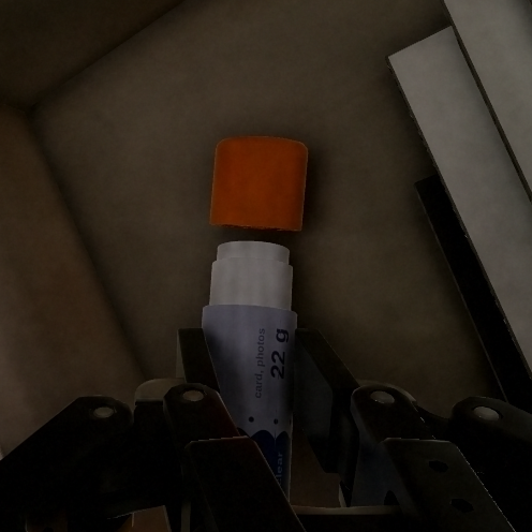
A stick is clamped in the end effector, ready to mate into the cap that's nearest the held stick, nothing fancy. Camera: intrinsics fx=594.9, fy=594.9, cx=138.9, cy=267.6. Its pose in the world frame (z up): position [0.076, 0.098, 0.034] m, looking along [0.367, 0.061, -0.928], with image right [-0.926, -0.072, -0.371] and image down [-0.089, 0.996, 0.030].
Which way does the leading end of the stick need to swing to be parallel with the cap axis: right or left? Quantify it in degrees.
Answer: 1 degree right
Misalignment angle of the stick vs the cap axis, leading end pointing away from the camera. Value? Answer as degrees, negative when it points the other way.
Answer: 14
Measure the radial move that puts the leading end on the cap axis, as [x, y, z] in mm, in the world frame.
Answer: [0.5, 0.0, -2.6]
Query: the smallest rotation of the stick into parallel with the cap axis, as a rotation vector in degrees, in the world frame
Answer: [-14, 0, -4]
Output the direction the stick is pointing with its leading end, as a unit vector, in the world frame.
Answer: [0.07, -0.97, -0.24]
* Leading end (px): (253, 249)
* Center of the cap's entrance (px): (254, 227)
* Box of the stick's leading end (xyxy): [217, 240, 288, 257]
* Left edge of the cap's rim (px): (214, 224)
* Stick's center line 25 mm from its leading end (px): (248, 334)
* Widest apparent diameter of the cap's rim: 82 px
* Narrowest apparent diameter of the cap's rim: 2 px
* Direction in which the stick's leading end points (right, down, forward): [0.09, -0.98, 0.19]
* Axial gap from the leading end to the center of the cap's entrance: 7 mm
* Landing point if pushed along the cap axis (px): (254, 227)
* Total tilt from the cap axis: 14 degrees
